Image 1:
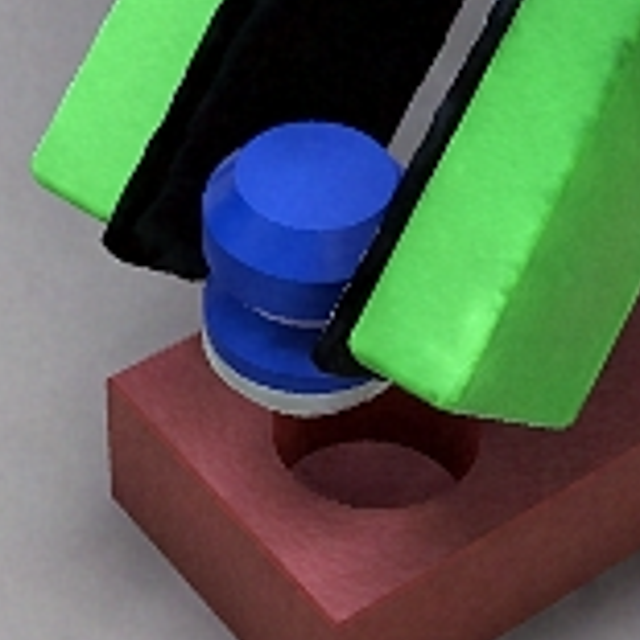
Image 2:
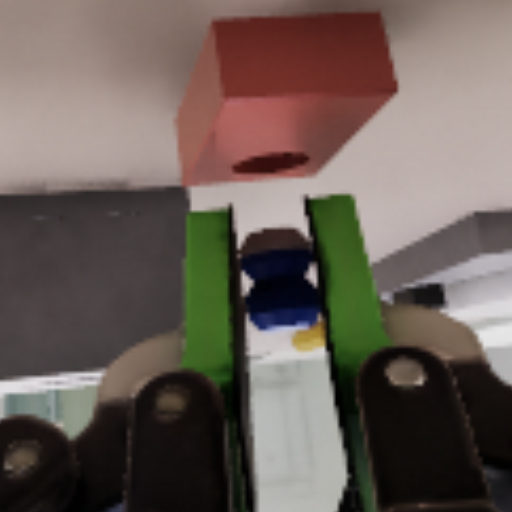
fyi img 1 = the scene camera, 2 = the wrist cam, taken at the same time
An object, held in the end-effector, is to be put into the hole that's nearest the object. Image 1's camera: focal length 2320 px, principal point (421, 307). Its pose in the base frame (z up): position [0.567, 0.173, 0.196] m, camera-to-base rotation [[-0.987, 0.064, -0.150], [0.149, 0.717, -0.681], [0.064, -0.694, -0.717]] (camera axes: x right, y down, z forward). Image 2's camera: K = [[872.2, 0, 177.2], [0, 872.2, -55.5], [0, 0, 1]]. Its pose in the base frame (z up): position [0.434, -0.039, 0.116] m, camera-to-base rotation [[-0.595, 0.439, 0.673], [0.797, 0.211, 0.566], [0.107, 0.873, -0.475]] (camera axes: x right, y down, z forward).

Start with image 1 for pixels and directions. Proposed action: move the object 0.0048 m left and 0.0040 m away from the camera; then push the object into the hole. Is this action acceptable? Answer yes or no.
No. That move goes the wrong way. Shift the object 0.0048 m right and 0.0040 m away from the camera. Then guide it straight in.
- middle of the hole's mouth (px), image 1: (376, 428)
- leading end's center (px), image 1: (306, 360)
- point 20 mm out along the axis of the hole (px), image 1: (393, 215)
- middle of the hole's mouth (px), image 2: (270, 164)
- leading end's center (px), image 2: (272, 232)
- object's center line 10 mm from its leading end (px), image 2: (281, 291)
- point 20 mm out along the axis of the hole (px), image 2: (289, 281)
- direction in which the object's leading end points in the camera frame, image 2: [-0.11, -0.87, 0.48]
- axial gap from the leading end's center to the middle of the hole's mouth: 0.0107 m
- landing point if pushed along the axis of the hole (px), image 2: (263, 173)
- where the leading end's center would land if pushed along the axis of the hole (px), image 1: (301, 469)
